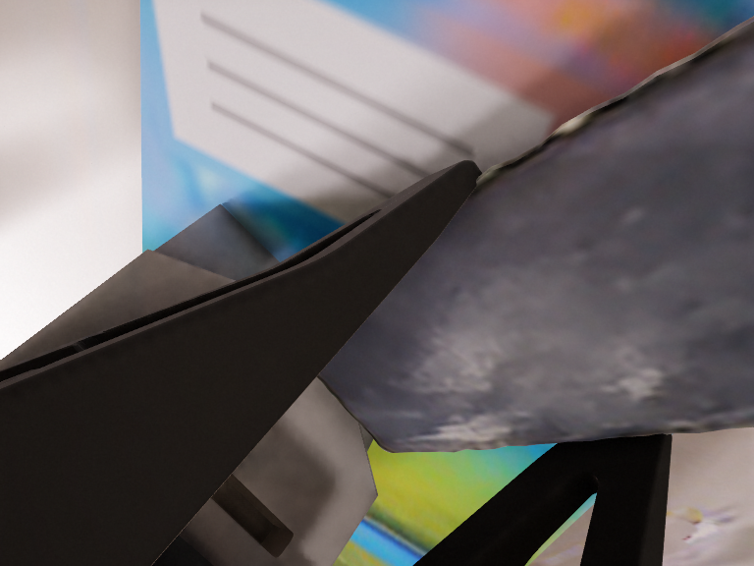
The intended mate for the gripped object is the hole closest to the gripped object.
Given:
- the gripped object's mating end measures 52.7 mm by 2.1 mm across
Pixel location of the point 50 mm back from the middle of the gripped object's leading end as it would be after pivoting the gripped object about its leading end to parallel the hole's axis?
(463, 374)
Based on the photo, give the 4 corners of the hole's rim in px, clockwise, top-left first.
(87, 381), (114, 358), (295, 535), (276, 560)
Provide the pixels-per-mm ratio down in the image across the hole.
4.9
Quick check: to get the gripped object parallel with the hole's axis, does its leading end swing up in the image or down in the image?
up
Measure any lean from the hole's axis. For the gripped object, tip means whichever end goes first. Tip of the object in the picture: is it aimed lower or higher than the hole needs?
lower
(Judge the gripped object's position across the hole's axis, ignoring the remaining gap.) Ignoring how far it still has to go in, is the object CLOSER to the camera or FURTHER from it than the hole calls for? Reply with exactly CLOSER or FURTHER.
FURTHER
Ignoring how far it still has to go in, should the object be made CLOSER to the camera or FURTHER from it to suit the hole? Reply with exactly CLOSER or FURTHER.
CLOSER
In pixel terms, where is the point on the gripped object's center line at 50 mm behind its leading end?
(481, 338)
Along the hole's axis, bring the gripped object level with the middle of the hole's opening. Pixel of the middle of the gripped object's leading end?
(323, 385)
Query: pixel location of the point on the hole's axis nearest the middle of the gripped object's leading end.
(200, 464)
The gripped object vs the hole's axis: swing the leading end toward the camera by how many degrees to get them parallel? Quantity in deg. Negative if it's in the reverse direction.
-6
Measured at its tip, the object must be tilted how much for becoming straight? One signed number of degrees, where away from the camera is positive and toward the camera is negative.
+6°
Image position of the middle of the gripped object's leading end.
(325, 384)
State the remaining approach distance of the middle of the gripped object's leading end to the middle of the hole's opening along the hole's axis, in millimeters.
1.1 mm
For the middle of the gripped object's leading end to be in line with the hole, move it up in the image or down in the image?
down
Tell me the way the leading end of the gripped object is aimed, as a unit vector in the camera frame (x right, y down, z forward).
[-0.65, 0.31, 0.70]
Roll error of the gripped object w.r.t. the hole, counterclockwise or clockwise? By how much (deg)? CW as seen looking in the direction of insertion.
counterclockwise, 1°
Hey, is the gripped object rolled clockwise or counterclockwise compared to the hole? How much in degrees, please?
counterclockwise, 1°
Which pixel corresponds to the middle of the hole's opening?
(199, 464)
